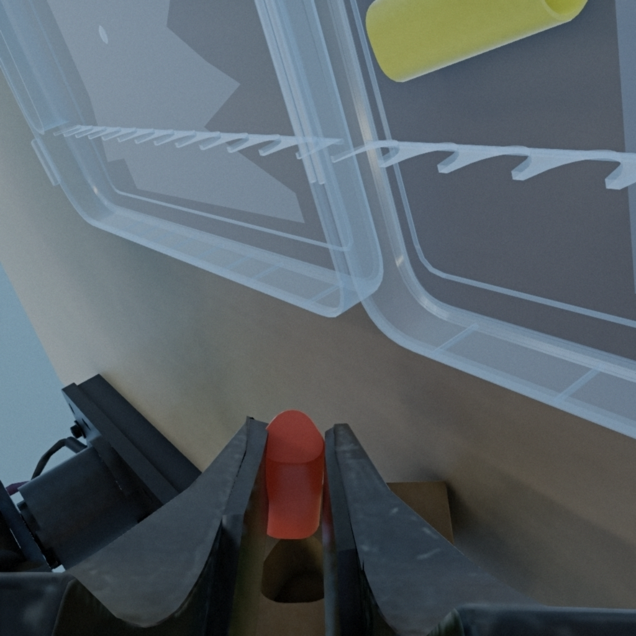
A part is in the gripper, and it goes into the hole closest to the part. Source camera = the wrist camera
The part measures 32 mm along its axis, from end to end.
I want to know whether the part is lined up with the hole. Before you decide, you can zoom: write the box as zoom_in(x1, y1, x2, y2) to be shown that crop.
zoom_in(170, 316, 490, 636)
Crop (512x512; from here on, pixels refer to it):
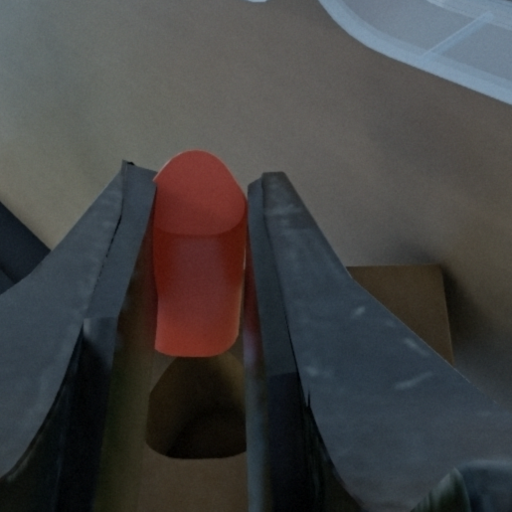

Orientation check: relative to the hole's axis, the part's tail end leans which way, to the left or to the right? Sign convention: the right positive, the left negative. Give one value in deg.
+5

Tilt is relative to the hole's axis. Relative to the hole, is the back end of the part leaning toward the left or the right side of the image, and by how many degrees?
Toward the right side, 5 degrees

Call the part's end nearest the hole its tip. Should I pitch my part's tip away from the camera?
No.

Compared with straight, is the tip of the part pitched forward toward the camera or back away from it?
The tip is pitched back away from the camera.

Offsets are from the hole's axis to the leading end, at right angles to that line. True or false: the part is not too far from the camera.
False

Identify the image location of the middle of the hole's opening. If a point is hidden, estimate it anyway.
[203, 405]

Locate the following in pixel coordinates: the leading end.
[191, 317]

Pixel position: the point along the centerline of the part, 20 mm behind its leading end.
[193, 246]

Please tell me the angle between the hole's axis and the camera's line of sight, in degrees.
29°

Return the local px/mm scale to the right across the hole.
7.0

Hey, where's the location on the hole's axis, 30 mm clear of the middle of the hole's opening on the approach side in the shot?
[182, 285]

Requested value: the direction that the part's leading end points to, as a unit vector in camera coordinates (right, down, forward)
[-0.04, 0.64, 0.77]

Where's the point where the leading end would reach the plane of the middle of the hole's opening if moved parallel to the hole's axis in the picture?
[202, 381]
